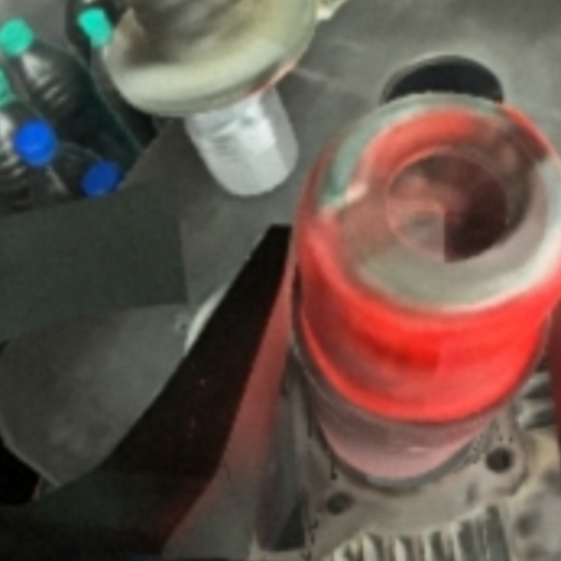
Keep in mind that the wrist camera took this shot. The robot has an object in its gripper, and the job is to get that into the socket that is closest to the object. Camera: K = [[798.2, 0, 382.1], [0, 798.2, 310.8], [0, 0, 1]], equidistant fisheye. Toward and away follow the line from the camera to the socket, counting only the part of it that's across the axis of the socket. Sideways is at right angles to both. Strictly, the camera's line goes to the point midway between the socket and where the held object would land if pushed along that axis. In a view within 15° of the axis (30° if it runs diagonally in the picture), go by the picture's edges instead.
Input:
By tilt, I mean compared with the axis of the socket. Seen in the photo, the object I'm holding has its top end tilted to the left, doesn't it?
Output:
No
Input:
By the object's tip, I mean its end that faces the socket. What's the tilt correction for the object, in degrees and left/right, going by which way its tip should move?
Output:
7° right
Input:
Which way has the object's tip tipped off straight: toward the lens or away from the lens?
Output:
Away from the lens, by 12°.
